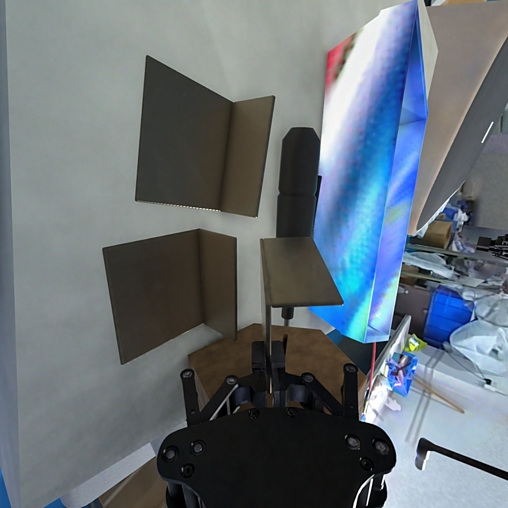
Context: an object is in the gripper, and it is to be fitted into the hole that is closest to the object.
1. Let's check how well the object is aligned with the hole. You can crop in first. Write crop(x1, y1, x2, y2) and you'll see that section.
crop(150, 160, 450, 460)
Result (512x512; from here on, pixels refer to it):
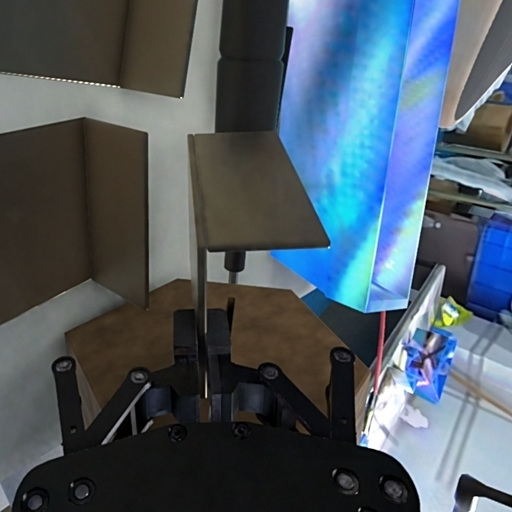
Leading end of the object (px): [196, 316]
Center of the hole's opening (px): [223, 351]
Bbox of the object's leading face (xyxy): [189, 258, 206, 397]
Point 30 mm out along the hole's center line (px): [225, 294]
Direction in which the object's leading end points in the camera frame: [0.03, 0.88, 0.47]

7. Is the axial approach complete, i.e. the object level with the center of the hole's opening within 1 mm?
No
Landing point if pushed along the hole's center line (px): [196, 347]

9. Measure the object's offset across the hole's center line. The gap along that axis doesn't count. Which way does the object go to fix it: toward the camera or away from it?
Toward the camera, 1.8 mm.

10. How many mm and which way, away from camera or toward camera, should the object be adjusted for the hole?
1.8 mm toward the camera.

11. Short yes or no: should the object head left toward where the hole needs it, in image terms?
No

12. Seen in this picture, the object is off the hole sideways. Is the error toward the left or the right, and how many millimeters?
Toward the left, 12.0 mm

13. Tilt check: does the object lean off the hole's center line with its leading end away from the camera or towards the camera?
Away

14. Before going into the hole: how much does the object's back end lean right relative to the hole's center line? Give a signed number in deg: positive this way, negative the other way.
0

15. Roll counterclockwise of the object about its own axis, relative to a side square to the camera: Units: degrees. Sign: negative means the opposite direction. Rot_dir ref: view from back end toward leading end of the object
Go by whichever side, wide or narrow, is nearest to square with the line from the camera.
3

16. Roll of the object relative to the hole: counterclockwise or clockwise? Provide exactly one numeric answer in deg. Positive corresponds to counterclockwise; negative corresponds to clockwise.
12

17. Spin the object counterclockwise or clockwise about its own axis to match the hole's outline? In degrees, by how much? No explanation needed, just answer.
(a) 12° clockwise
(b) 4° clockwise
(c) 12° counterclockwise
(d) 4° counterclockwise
a
